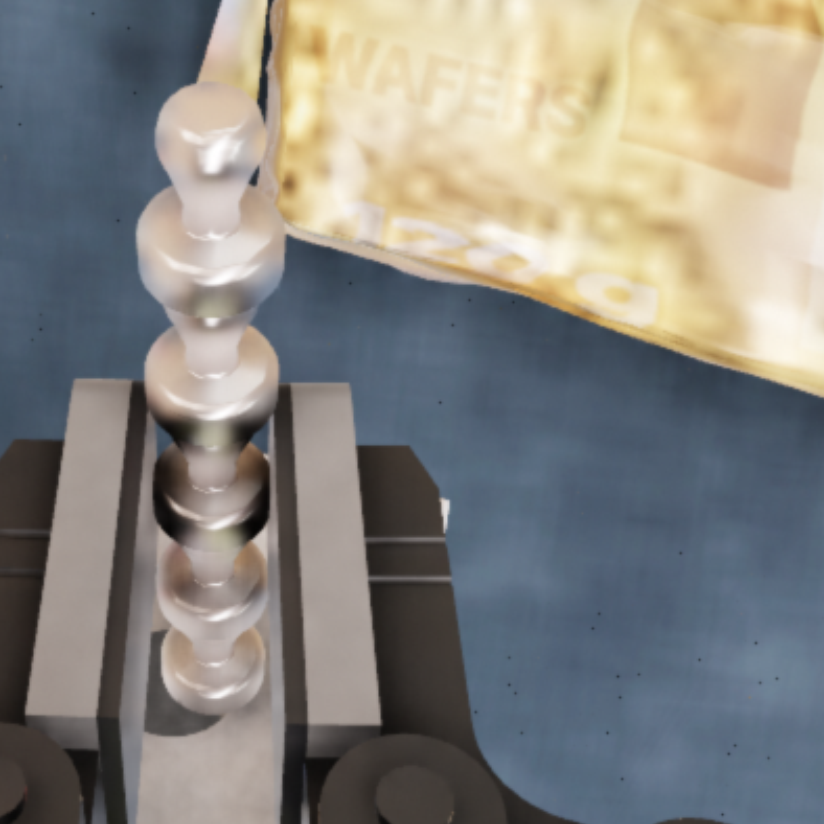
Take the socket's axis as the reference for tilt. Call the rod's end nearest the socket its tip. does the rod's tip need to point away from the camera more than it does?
no
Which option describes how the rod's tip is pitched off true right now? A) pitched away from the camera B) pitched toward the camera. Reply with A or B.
A
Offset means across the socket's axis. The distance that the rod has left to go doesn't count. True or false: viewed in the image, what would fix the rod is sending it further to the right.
False
